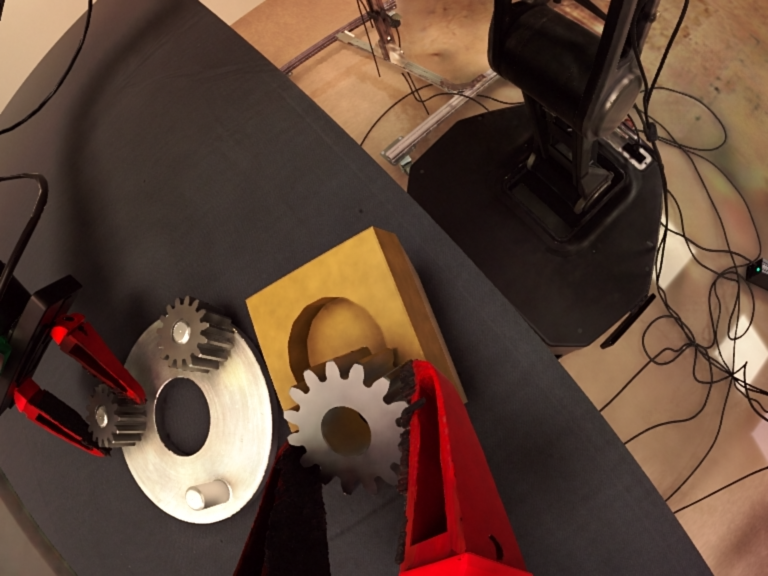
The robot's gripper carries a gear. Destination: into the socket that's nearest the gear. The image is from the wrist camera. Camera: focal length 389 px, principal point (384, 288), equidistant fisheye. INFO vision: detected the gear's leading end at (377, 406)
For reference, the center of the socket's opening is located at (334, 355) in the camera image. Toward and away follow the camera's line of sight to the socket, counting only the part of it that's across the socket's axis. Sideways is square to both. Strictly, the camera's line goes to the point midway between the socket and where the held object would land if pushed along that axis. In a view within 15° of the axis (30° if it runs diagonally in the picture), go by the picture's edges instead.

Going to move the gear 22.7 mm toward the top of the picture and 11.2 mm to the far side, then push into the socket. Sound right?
No. Swing the gear's rear end 3° toward the top of the picture and 4° to the far side, pivoting on its leading end. Then make that move, and slide it straight in.

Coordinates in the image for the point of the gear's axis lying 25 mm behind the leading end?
(345, 432)

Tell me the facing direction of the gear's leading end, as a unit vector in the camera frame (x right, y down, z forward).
[0.34, -0.01, 0.94]

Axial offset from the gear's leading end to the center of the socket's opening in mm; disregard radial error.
5.0 mm

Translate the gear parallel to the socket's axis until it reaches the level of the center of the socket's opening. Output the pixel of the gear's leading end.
(383, 403)
